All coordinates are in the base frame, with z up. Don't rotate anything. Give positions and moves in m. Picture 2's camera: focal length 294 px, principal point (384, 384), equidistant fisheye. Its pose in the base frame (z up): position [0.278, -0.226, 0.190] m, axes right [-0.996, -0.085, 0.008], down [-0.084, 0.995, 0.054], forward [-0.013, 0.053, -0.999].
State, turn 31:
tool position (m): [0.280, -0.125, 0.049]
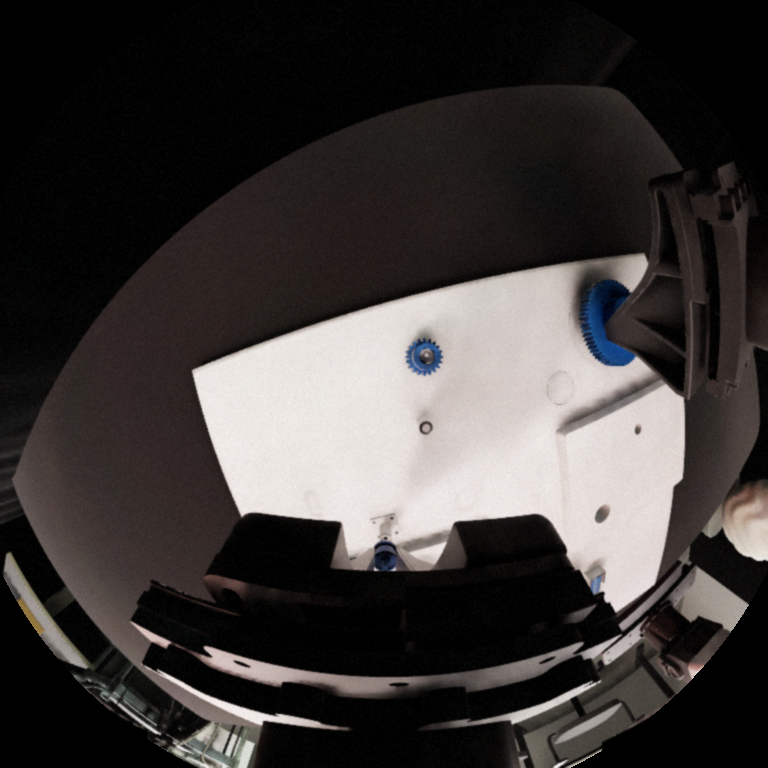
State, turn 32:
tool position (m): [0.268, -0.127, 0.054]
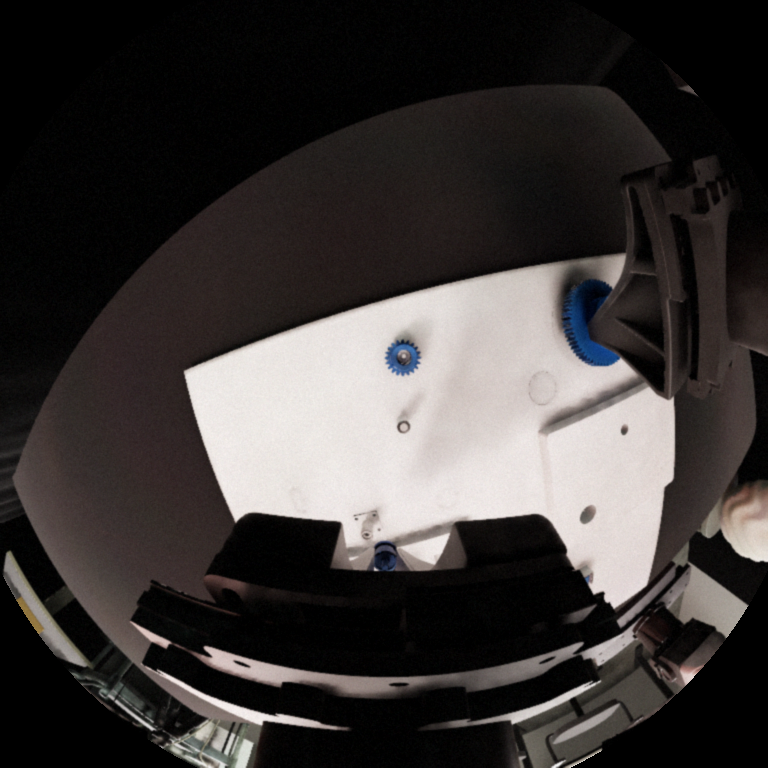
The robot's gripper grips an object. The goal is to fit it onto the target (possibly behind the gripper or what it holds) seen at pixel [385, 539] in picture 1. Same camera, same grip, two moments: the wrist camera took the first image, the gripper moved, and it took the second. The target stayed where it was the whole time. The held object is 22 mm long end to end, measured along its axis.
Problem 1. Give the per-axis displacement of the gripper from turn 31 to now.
[-0.012, -0.002, 0.005]
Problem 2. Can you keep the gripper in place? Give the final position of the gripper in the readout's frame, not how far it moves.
[0.268, -0.127, 0.054]
